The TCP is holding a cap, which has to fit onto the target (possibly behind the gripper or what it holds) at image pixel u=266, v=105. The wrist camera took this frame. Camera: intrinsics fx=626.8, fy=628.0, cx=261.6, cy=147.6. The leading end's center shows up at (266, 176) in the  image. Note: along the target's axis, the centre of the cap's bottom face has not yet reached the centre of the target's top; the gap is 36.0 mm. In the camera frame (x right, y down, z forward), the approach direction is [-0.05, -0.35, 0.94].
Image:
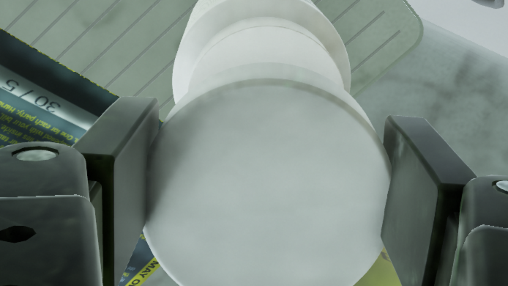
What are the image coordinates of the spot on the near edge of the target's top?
(253, 25)
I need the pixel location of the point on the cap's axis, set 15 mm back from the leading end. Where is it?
(266, 205)
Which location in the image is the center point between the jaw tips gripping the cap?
(268, 152)
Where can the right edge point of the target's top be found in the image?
(346, 92)
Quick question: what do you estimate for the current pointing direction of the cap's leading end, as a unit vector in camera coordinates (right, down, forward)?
[0.01, -0.32, 0.95]
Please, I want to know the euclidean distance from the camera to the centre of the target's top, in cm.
16.1 cm
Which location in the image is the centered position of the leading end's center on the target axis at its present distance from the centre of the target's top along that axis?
(276, 157)
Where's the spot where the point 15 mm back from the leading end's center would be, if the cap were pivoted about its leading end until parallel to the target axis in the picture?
(271, 208)
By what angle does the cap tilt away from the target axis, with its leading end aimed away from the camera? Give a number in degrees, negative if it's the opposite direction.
2
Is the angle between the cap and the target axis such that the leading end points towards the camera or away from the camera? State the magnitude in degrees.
Away, 2 degrees
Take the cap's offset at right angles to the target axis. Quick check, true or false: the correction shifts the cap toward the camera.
True
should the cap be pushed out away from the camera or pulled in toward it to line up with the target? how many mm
pulled in toward the camera, 4 mm
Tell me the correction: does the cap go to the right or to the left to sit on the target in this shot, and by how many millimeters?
To the right, 3 millimeters
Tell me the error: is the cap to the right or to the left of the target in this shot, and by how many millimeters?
To the left, 3 millimeters
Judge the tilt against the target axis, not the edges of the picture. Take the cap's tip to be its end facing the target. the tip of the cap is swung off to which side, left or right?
right
